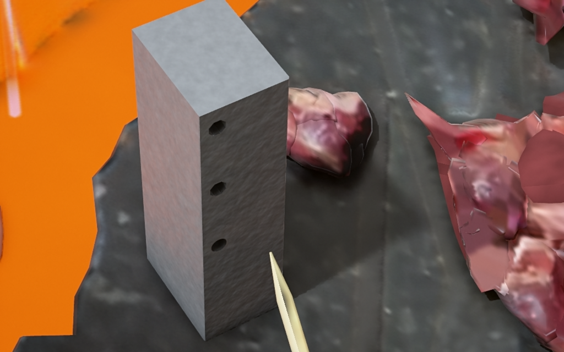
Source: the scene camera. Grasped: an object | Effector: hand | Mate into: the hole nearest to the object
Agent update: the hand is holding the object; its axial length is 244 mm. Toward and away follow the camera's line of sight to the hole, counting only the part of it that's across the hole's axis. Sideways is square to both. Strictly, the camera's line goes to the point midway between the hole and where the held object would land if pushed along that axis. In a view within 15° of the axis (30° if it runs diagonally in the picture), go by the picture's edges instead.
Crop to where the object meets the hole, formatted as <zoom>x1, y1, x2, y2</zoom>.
<zoom>170, 150, 360, 340</zoom>
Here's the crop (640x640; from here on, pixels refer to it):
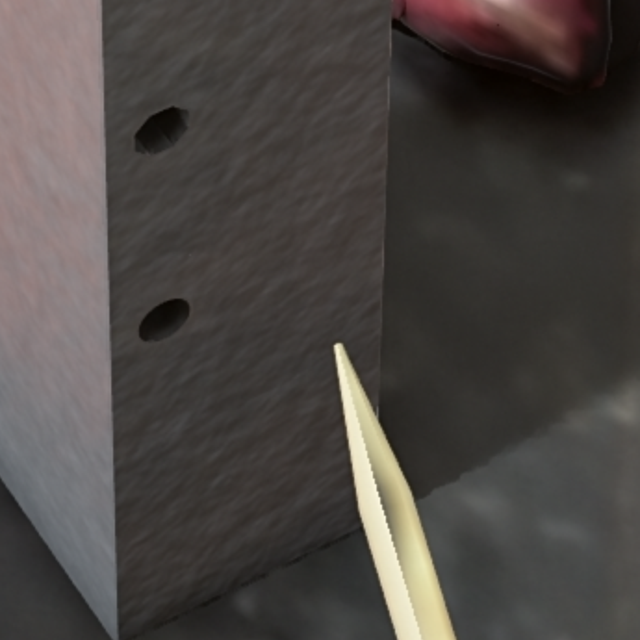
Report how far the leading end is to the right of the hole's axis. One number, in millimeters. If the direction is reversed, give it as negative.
1.1
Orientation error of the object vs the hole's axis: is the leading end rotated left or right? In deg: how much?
19° right
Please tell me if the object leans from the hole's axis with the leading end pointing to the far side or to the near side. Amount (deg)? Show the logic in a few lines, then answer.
If it were straight, the object would be seen about 59° from end-on
It's seen about 66° from end-on
Its back end leans 66 - 59 = 7° to the far side, so its leading end points to the near side
Final answer: 7° to the near side
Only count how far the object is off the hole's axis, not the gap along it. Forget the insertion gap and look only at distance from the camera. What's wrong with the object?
Too far from the camera.
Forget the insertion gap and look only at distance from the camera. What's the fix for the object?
Move it toward the camera.
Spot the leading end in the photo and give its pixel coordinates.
(338, 345)
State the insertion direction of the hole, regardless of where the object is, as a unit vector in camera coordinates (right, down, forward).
[-0.52, -0.66, 0.55]
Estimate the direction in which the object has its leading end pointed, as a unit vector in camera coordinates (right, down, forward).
[-0.27, -0.86, 0.44]
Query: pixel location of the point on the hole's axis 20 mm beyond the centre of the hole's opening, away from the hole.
(269, 274)
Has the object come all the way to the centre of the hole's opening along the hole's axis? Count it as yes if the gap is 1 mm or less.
no
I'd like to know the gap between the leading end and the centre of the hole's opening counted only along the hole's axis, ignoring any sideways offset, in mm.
28.9
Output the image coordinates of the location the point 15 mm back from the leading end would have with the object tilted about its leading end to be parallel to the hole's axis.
(424, 459)
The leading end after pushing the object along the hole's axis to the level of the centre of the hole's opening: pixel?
(180, 136)
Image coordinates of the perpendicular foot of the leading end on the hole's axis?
(319, 340)
